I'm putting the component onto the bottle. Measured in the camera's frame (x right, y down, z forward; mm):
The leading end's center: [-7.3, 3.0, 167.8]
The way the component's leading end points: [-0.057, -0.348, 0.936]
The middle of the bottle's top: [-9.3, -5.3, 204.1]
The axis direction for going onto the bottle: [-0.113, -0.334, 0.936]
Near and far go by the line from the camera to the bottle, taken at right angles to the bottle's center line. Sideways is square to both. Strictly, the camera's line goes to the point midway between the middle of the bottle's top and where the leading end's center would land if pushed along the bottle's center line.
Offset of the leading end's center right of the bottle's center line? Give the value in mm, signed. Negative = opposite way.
-1.3
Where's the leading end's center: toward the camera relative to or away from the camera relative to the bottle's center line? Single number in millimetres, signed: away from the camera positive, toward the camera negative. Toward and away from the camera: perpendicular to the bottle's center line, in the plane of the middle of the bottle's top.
-4.7
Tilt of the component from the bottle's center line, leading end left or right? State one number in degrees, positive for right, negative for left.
3.3
